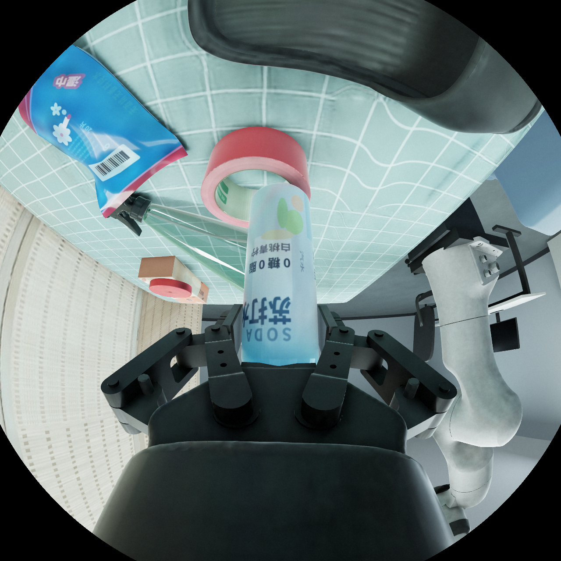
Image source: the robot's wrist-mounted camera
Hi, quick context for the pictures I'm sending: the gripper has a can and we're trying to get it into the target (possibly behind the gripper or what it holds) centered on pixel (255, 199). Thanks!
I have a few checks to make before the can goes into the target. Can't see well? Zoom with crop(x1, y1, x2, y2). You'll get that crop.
crop(130, 100, 420, 390)
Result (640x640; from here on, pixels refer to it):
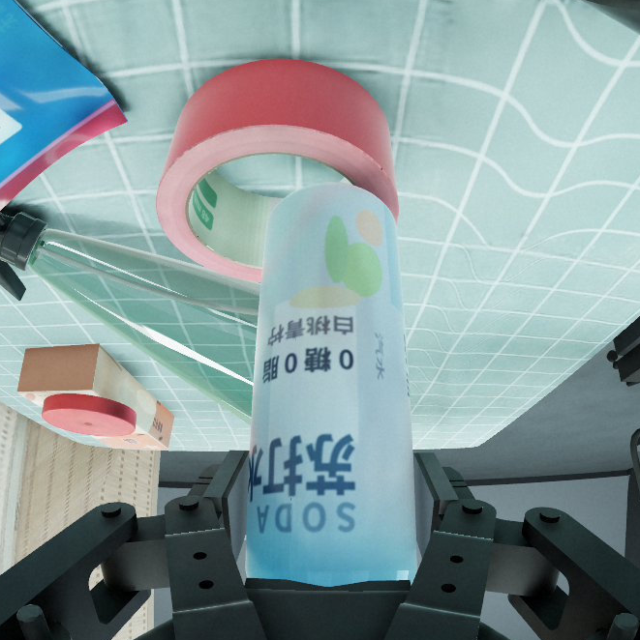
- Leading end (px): (331, 217)
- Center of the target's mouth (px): (276, 219)
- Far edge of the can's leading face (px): (327, 250)
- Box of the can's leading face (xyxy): [276, 179, 385, 250]
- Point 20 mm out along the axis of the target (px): (273, 257)
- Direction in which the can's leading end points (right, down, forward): [0.00, -0.94, 0.35]
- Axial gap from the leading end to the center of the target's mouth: 2.5 mm
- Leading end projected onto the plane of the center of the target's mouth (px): (331, 213)
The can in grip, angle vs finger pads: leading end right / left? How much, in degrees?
0.7° left
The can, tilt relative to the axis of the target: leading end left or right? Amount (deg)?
0.5° right
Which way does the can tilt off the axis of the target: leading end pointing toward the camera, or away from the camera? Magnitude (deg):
1.2° away
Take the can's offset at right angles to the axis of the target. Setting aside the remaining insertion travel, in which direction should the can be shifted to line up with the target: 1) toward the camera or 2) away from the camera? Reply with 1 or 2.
2
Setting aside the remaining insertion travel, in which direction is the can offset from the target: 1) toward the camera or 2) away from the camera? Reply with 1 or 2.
1
